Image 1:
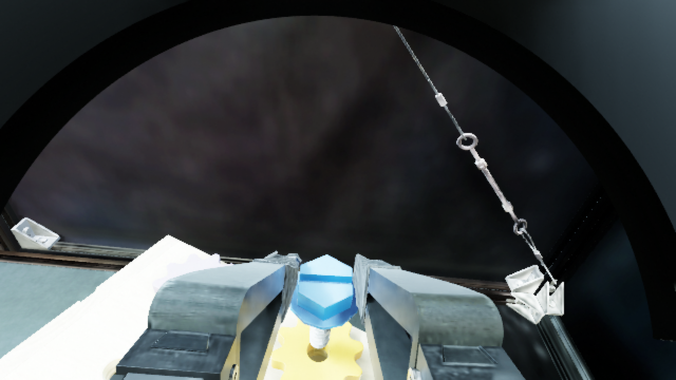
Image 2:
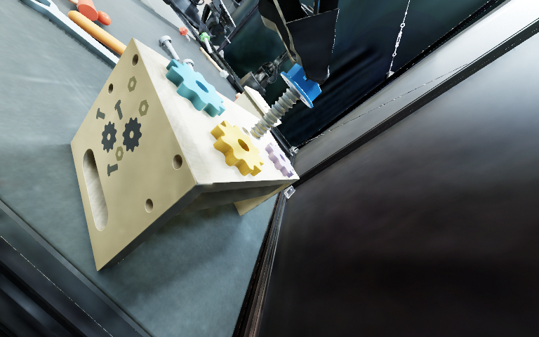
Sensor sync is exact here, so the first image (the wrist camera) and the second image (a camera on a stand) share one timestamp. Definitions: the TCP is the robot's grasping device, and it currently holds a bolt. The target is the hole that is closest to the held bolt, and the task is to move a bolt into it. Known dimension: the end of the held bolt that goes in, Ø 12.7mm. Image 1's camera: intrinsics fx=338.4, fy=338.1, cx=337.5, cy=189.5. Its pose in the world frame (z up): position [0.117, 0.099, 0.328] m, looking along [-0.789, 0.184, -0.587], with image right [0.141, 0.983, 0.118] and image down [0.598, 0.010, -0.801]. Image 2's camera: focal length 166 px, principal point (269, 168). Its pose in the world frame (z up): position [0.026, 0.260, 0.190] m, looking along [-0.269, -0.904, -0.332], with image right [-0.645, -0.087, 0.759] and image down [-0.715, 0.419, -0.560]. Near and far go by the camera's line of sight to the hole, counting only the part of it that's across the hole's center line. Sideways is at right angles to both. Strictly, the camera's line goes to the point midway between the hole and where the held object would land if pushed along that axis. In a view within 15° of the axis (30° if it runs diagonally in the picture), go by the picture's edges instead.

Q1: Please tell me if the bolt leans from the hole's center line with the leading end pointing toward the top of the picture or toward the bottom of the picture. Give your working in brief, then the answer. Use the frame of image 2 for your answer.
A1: Leading end at (254, 136)
50 mm back along its center line: (299, 88)
If it were straight, that would be at (304, 93)
The difference has a component of 6.7 px toward the top of the picture
At about 1.39 px/mm, that's 6.7 / 1.39 = 4.8 mm
Its back end leans asin(4.8 / 50) = 6° that way, so its leading end points toward the bottom of the picture
Answer: down
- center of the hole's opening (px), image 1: (318, 350)
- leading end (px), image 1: (319, 338)
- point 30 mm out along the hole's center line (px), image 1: (323, 320)
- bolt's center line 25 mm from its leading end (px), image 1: (322, 316)
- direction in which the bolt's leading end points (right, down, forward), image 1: [-0.09, 0.74, 0.66]
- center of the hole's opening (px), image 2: (243, 145)
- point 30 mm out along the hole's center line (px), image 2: (270, 122)
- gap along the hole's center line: 12.5 mm
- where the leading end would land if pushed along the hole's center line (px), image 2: (244, 145)
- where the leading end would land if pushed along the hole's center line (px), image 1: (317, 350)
